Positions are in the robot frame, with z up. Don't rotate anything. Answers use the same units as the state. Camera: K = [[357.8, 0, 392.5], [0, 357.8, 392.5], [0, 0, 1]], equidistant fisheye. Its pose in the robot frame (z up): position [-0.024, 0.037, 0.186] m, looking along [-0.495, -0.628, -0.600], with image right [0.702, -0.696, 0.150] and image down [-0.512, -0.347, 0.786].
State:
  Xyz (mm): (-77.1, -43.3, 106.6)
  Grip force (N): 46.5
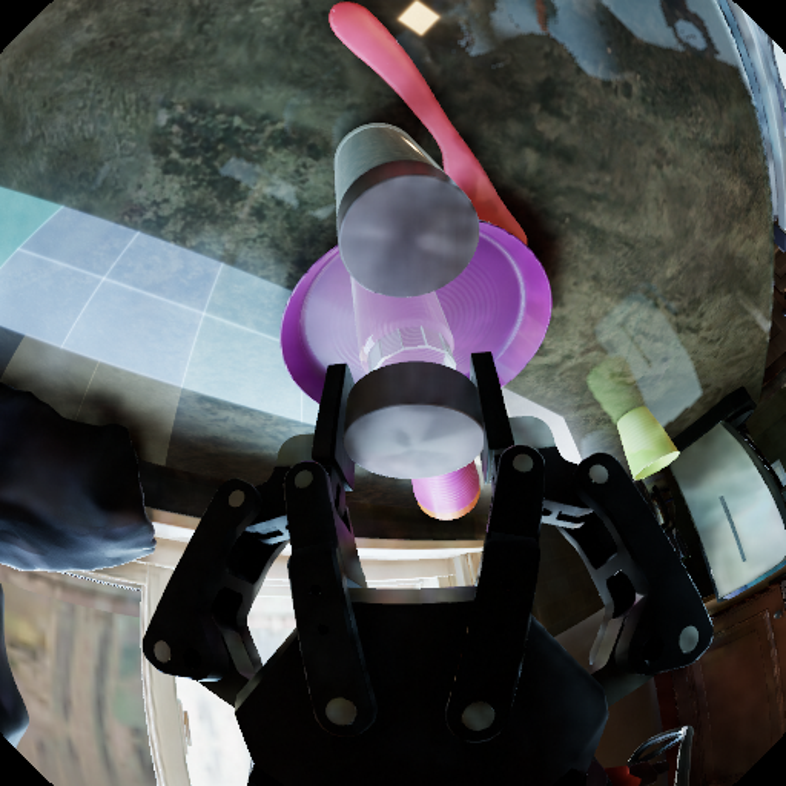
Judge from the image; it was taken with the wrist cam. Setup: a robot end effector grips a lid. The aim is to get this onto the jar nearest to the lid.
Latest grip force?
46.5 N
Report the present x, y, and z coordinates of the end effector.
(-77.1, -43.3, 106.6)
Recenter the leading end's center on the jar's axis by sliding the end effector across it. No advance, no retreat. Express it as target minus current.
(-9.7, -18.9, 0.0)
